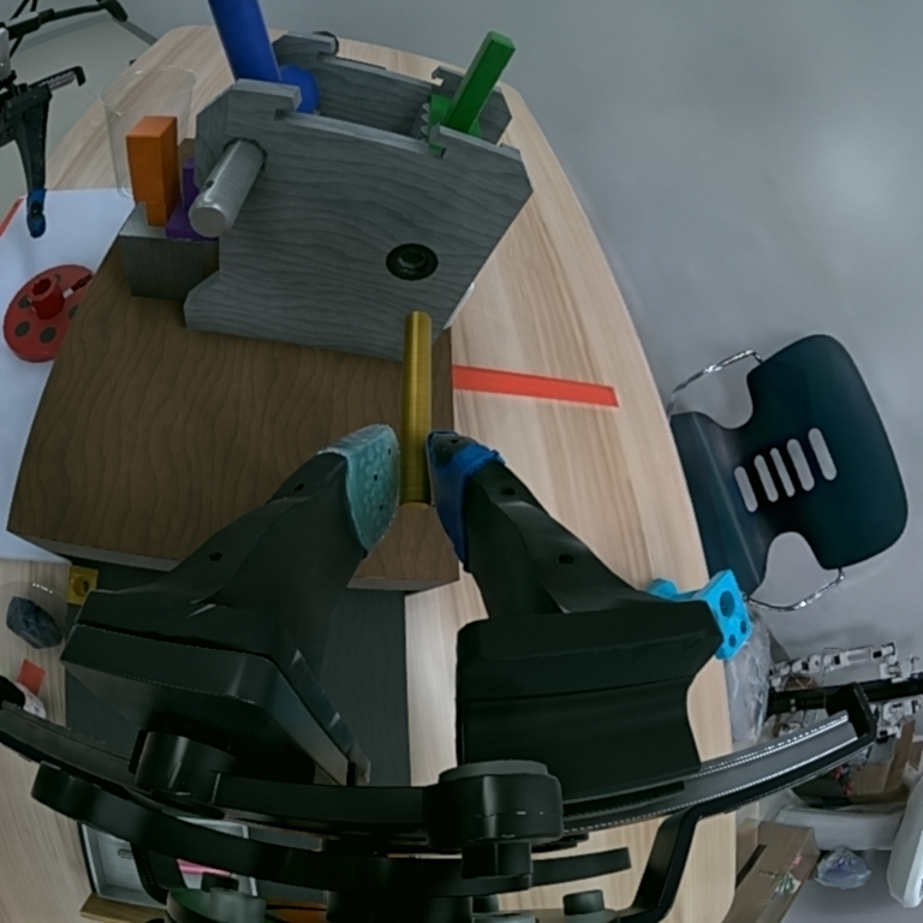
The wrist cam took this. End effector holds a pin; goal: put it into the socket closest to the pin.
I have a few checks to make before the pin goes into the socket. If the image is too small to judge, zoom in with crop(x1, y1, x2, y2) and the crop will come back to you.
crop(310, 200, 500, 390)
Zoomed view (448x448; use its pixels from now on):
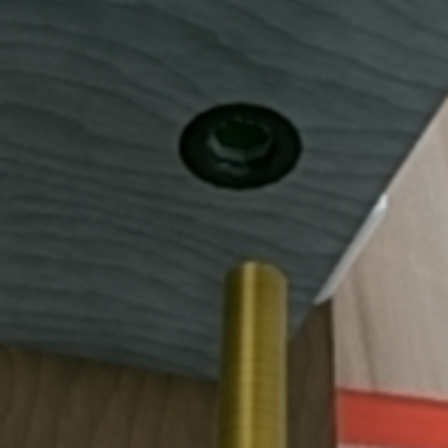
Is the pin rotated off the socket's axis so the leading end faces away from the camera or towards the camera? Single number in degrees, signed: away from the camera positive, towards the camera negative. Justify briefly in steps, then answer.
If it were straight, the pin would be seen about 50° from end-on
It's seen about 50° from end-on
Its tail end leans 50 - 50 = 0°
So: 0
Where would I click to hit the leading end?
(254, 279)
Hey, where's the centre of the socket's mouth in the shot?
(240, 147)
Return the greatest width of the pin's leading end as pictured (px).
61 px
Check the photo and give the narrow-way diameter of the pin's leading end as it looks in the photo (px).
39 px
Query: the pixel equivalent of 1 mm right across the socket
6.9
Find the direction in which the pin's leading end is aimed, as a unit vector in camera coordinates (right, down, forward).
[-0.03, -0.93, 0.38]
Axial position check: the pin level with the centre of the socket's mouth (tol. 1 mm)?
no
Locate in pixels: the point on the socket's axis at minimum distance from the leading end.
(231, 279)
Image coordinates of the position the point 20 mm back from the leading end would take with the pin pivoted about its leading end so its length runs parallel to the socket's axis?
(248, 405)
